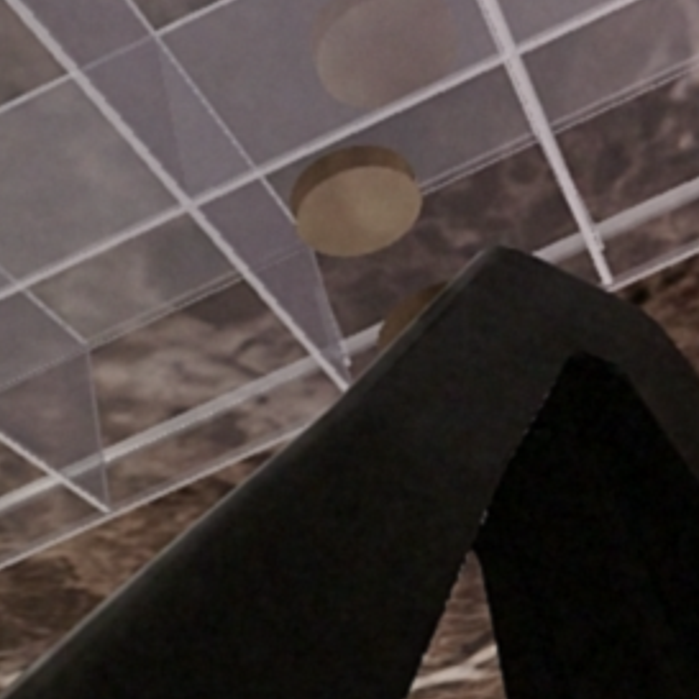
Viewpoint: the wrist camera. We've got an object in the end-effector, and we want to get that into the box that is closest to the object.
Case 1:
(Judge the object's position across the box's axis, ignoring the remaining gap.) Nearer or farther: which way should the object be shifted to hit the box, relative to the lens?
Nearer
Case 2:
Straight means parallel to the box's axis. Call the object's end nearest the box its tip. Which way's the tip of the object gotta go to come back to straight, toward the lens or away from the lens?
Toward
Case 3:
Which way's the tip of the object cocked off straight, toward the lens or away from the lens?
Away
